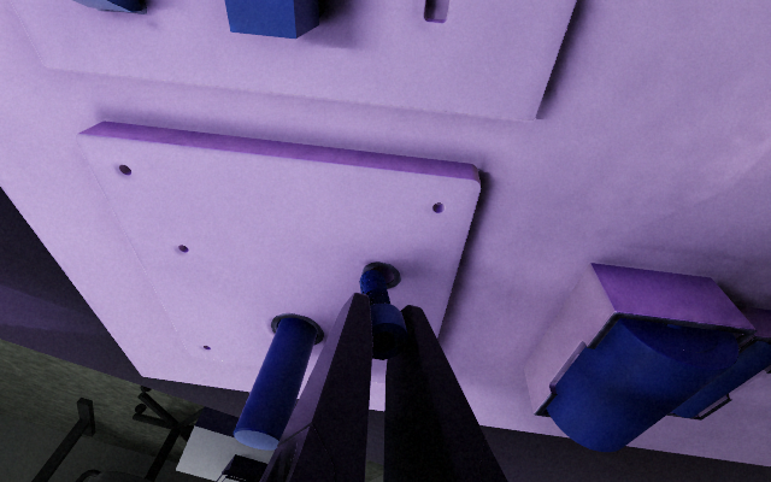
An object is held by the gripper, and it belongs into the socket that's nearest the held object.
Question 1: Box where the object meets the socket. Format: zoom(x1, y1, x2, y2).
zoom(310, 210, 470, 370)
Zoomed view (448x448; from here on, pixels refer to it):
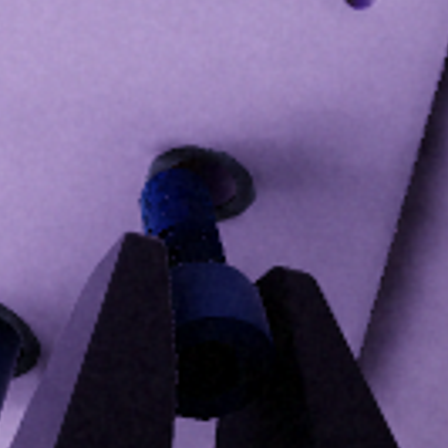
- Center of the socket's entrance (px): [199, 186]
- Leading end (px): [173, 194]
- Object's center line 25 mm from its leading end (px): [203, 345]
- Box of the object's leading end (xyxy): [139, 165, 208, 223]
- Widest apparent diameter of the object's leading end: 70 px
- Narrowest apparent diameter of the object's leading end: 57 px
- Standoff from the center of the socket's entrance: 3 mm
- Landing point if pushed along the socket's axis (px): [177, 174]
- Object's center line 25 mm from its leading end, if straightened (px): [137, 382]
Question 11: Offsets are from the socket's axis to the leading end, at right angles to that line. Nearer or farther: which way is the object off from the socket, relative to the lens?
Nearer
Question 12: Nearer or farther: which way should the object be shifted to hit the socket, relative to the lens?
Farther
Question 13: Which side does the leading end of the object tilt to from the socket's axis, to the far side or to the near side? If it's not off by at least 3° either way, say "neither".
Far side
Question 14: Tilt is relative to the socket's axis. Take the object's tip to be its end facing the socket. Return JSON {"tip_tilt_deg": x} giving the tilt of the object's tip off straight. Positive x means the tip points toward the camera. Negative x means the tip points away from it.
{"tip_tilt_deg": -13.9}
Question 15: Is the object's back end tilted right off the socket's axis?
Yes
